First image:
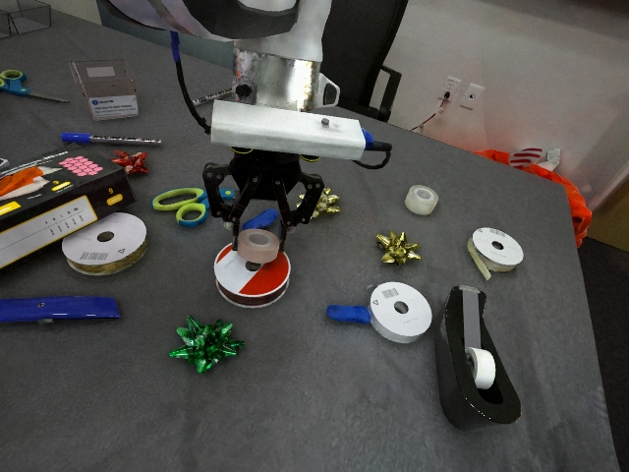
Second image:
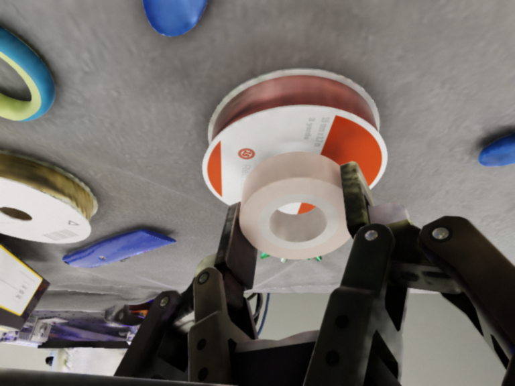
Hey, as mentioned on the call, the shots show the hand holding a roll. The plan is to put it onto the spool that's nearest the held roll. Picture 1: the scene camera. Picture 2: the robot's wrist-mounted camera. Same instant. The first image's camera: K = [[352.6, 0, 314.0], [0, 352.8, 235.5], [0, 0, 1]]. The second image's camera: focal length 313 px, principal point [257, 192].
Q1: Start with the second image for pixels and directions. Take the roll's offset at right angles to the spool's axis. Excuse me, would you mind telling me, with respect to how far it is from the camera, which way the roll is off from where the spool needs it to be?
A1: Too near the camera
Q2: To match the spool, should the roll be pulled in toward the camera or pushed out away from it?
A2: Pushed out
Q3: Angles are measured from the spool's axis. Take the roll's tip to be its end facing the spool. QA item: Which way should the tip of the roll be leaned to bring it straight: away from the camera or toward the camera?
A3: The tip should be leaned 17° toward the camera.
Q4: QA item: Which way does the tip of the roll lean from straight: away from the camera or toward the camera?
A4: The tip leans 17° away from the camera.
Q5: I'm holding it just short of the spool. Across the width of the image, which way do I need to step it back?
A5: To the left.
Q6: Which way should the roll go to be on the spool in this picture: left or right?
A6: left
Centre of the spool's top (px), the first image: [253, 265]
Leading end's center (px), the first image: [256, 251]
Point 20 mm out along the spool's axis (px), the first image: [253, 255]
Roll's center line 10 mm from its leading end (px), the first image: [258, 245]
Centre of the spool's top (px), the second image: [292, 175]
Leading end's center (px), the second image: [295, 195]
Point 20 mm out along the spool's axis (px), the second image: [294, 207]
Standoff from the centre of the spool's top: 0.018 m
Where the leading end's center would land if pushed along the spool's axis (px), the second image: [293, 166]
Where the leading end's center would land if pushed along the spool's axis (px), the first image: [256, 260]
